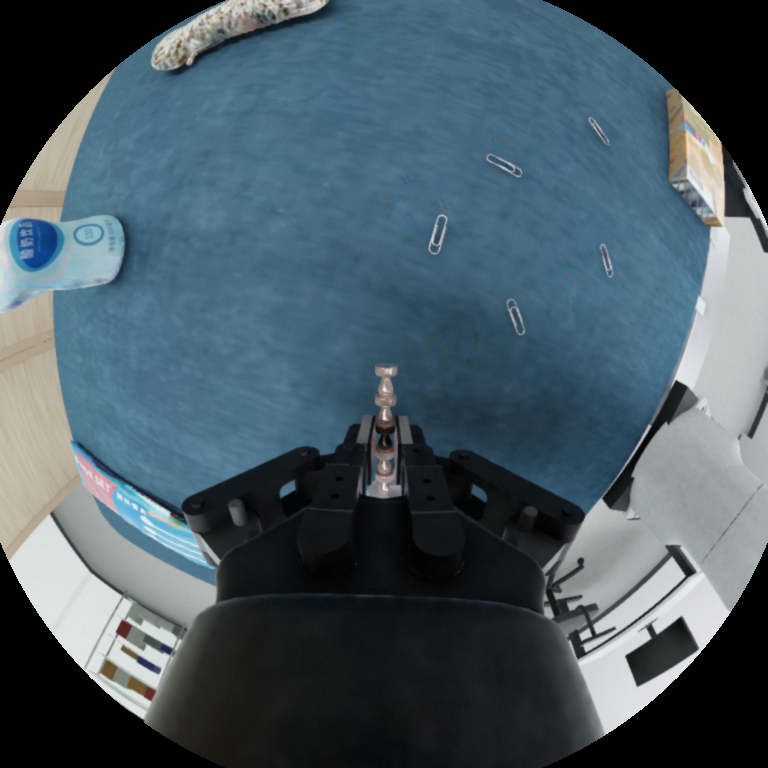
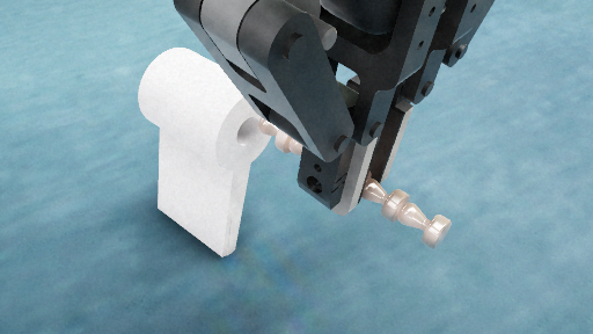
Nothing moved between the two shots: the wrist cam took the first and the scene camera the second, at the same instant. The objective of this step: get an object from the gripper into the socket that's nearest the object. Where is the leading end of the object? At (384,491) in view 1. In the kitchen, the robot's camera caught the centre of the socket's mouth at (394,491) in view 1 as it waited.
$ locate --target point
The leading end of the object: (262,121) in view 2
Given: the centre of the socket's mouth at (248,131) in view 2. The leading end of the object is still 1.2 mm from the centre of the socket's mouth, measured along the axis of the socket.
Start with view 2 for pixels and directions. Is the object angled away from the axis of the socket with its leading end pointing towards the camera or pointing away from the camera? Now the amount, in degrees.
2° towards
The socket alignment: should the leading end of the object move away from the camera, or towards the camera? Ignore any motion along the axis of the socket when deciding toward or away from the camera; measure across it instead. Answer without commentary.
Towards
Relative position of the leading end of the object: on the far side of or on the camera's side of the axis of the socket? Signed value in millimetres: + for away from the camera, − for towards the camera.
+3.1
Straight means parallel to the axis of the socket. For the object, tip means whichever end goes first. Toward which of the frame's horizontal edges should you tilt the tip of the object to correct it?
Toward the bottom edge
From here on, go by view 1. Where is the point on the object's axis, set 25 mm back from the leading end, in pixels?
(384,458)
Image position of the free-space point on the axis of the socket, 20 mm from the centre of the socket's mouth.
(395,466)
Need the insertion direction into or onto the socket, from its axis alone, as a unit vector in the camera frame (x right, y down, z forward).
[-0.01, 0.93, 0.37]
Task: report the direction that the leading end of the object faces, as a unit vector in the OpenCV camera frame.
[-0.01, 0.95, 0.31]
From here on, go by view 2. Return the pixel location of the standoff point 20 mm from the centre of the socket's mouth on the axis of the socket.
(287,154)
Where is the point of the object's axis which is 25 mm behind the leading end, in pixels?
(312,152)
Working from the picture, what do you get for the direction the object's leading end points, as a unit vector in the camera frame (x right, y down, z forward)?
[-0.76, -0.50, 0.43]
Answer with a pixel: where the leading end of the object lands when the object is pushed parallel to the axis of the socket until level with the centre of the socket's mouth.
(259,120)
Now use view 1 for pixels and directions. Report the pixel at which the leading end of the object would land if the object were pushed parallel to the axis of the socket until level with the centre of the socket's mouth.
(384,493)
